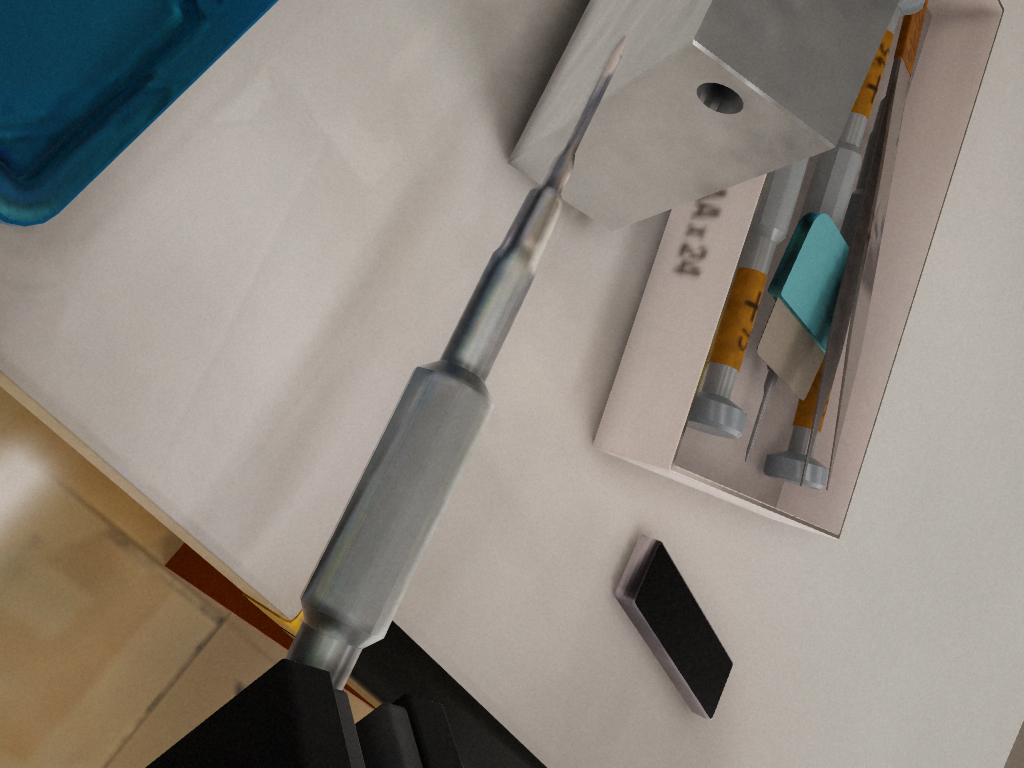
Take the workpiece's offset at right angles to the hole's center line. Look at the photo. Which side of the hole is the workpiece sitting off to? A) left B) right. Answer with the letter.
A

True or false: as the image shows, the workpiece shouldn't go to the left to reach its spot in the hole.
True

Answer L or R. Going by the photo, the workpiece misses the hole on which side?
L

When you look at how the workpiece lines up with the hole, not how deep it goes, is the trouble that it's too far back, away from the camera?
No

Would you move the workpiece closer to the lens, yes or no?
No
